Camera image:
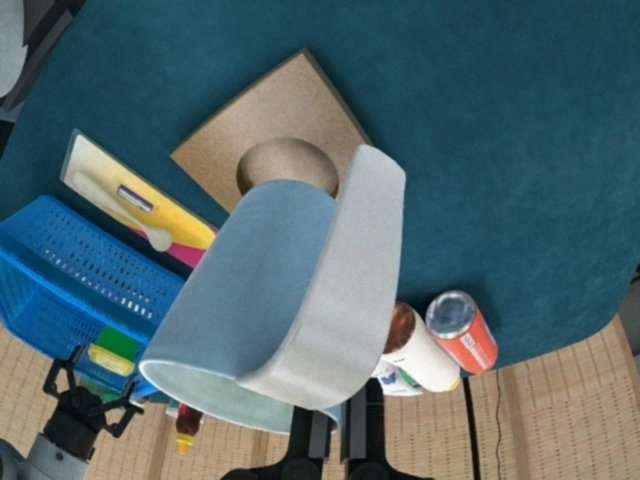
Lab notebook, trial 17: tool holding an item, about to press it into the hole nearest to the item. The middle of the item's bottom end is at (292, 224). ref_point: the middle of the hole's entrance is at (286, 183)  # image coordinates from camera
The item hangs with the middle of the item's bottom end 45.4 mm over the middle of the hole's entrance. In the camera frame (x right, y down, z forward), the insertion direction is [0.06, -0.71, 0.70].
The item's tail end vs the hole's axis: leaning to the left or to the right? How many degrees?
6° left

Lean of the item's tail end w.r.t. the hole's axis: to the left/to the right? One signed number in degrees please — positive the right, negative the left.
-6

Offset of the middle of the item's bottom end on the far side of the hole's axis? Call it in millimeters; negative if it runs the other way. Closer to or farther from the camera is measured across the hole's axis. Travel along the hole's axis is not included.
-6.6

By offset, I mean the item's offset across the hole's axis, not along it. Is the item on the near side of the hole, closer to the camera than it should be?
Yes
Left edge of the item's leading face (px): (239, 210)
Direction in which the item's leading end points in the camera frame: [0.16, -0.70, 0.70]
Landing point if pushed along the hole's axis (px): (301, 178)
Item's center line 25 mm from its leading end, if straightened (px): (287, 258)
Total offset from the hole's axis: 10.9 mm
